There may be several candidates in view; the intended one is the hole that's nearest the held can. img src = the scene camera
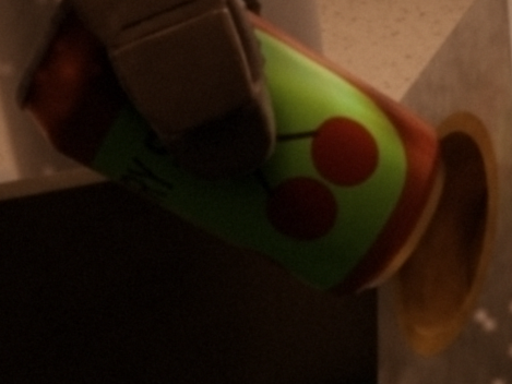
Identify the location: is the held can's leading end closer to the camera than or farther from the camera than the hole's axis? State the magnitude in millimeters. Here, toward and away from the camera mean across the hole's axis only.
Farther, 11.2 mm
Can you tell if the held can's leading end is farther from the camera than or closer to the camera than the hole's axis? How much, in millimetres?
Farther, 11.2 mm
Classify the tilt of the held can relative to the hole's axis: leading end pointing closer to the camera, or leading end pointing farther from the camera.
Closer
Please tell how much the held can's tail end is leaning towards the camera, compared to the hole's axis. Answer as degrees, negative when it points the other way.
-3
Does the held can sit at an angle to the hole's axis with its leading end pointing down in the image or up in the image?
Down
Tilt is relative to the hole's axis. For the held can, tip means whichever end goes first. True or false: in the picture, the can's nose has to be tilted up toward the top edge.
True
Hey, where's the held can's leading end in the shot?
(403,222)
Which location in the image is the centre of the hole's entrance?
(439,232)
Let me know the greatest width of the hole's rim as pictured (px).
207 px
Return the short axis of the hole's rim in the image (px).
82 px
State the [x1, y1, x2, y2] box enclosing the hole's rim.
[399, 131, 487, 335]
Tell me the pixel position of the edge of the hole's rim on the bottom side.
(421,334)
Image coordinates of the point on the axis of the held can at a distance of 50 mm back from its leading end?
(272,148)
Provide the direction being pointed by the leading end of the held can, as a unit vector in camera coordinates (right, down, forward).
[0.83, 0.47, 0.29]
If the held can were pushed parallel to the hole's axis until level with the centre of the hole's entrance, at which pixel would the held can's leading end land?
(427,227)
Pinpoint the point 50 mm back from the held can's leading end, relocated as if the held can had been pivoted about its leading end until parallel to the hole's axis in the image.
(257,197)
